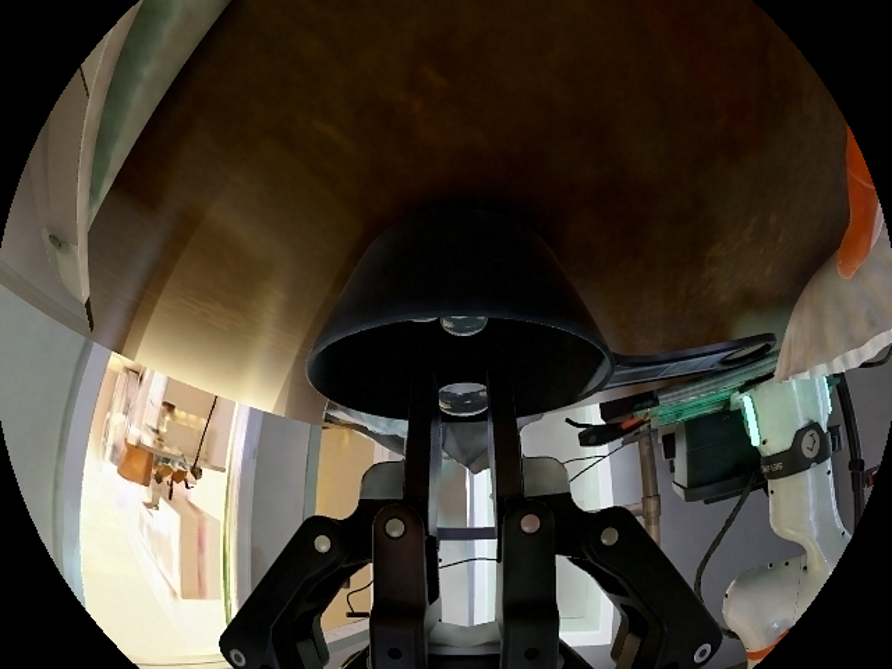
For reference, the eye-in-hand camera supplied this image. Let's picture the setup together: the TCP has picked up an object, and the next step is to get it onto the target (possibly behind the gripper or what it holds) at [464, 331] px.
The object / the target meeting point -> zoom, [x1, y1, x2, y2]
[380, 280, 540, 440]
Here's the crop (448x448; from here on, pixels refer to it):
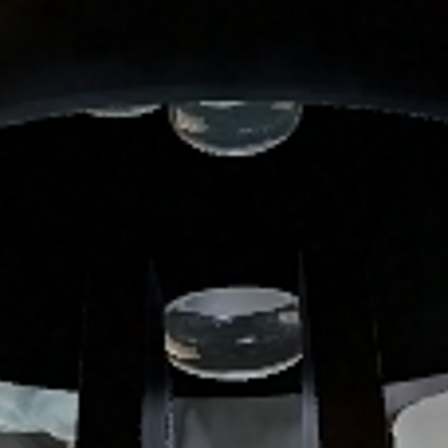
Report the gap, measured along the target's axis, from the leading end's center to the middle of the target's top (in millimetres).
26.3 mm
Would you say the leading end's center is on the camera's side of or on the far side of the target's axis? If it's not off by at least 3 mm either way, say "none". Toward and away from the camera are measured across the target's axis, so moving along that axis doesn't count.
Camera's side
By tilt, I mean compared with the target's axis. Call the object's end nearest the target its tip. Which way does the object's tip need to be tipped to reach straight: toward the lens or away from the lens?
Away from the lens, by 3.5°.
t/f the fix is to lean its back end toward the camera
true
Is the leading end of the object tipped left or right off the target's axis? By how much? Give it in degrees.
Left, 1.3 deg
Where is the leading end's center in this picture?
[234, 302]
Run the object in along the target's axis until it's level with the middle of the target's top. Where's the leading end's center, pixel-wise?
[230, 113]
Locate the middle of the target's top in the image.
[235, 142]
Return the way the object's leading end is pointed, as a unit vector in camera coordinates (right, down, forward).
[-0.02, -0.91, 0.42]
